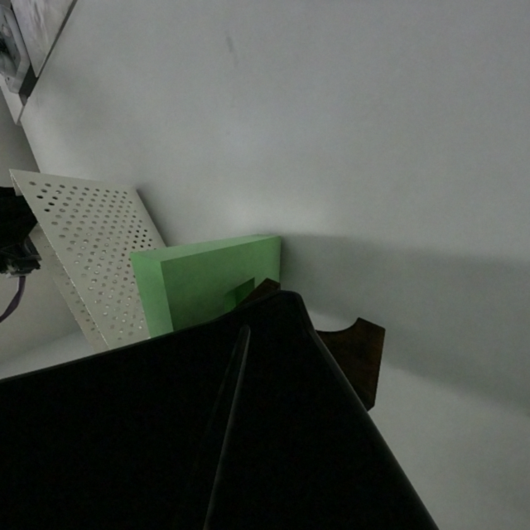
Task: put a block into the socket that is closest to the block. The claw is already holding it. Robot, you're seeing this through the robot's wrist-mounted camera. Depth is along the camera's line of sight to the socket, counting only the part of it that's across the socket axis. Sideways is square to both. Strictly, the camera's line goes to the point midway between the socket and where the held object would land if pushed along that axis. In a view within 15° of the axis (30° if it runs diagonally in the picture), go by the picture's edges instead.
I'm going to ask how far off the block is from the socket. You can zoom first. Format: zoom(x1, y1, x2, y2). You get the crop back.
zoom(170, 230, 390, 450)
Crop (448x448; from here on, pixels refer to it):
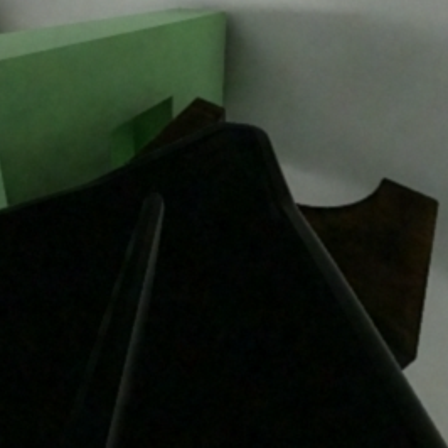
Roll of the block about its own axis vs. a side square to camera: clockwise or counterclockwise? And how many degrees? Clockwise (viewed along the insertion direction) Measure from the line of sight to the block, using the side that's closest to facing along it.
28° clockwise
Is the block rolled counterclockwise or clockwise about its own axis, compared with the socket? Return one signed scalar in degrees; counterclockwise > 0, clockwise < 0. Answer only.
18
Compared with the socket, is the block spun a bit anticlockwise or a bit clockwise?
anticlockwise
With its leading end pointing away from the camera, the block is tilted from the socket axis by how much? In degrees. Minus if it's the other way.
0
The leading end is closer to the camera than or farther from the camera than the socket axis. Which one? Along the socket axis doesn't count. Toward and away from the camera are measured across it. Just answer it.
closer
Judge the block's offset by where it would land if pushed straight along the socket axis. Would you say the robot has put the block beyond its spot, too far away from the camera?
No
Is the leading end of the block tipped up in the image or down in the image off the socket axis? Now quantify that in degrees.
9° up
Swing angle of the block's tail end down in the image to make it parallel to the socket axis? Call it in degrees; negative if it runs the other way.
-9
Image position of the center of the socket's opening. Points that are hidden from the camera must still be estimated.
[146, 153]
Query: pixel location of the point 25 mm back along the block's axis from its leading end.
[247, 206]
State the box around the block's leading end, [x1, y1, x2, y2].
[123, 95, 203, 228]
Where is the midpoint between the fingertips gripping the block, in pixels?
[196, 184]
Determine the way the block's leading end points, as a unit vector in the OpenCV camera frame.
[-0.80, -0.30, 0.52]
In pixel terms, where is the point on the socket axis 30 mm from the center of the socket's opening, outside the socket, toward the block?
[233, 185]
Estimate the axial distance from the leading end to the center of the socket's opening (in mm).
11.2
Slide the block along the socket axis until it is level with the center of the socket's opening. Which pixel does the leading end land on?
[141, 150]
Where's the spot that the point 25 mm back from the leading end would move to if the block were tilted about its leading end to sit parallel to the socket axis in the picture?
[252, 190]
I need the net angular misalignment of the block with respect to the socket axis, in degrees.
9
